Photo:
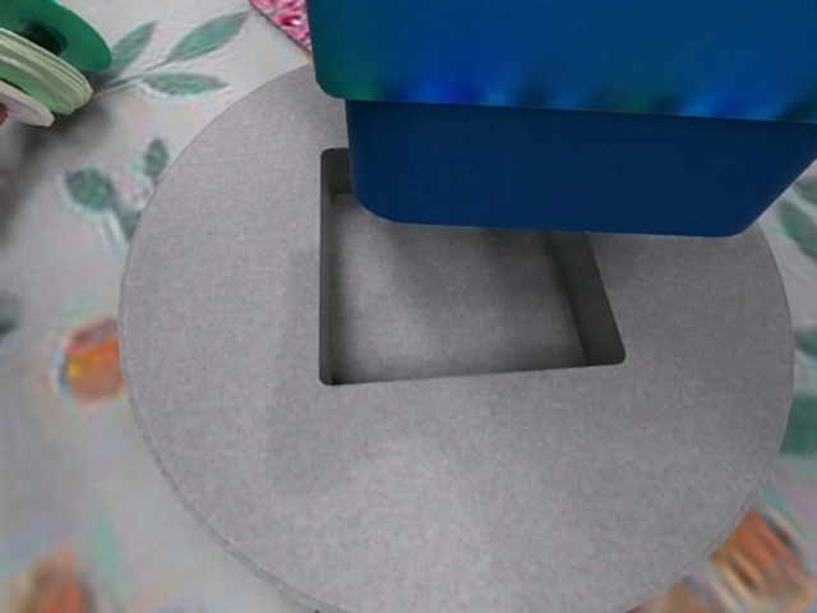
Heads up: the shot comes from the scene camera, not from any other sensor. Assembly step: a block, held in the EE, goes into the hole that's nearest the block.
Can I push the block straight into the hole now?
No. Swing the block's top 9° toward the camera, pivoting on its lower end. Roll it 7° counterclockwise, as seen from its top. Move the block 7.0 mm left and 11.3 mm toward the camera. Then push it straight in.
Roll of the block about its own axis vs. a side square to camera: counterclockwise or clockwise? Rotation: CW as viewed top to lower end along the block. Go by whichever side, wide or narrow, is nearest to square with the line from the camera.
counterclockwise
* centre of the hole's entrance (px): [456, 242]
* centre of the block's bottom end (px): [530, 112]
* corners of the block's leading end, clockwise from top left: [375, 29], [645, 44], [773, 242], [345, 223]
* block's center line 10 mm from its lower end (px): [548, 51]
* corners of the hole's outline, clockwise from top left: [320, 147], [556, 136], [629, 363], [318, 387]
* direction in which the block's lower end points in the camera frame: [-0.04, 0.57, 0.82]
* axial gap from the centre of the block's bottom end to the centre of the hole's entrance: 27.5 mm
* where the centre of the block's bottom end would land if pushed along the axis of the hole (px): [497, 211]
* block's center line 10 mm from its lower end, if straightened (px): [549, 57]
